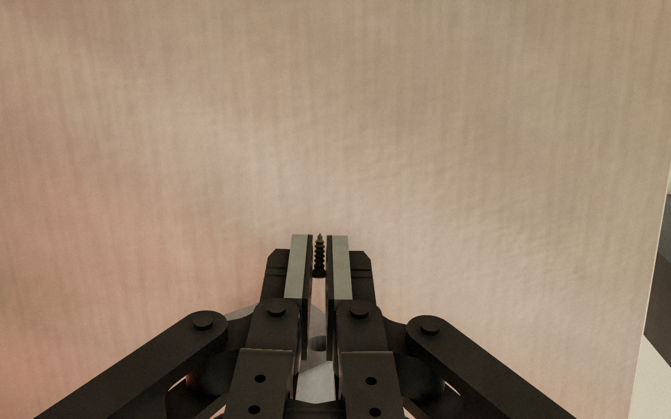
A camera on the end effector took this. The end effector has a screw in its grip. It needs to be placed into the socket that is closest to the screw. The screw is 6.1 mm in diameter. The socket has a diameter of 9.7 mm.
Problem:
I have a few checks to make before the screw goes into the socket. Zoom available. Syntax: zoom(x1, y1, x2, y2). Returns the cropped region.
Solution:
zoom(260, 210, 430, 380)
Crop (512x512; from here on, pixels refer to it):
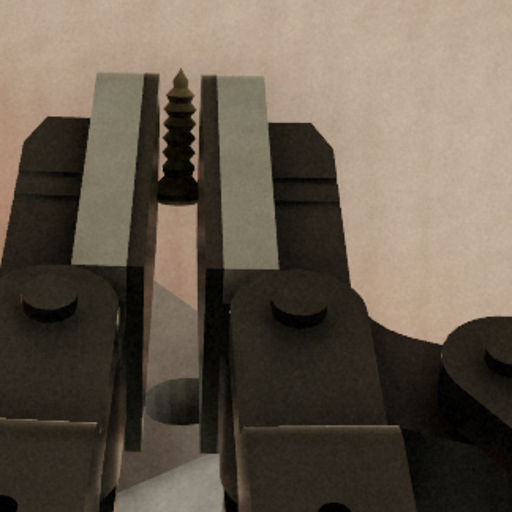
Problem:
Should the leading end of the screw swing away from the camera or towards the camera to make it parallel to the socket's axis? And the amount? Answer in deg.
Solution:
15° away
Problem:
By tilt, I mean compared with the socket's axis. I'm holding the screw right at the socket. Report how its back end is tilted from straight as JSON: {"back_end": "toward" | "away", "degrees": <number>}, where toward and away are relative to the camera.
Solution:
{"back_end": "away", "degrees": 15}
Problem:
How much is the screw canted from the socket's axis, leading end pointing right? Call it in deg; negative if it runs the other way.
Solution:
-4
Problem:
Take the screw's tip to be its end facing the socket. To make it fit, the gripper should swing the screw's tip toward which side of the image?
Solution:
Right
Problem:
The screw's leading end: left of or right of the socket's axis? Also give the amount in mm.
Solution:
0.3 mm right
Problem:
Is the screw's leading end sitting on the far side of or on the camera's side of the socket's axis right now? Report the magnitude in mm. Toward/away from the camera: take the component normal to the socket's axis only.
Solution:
2.0 mm to the far side
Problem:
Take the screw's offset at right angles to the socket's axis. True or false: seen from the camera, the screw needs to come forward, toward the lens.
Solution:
True
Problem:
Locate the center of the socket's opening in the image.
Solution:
(184, 401)
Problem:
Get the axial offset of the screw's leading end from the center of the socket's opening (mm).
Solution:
24.1
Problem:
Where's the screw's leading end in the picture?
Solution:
(177, 202)
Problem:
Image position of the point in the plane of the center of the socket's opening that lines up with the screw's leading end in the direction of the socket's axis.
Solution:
(187, 391)
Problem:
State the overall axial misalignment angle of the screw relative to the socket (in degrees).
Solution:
16
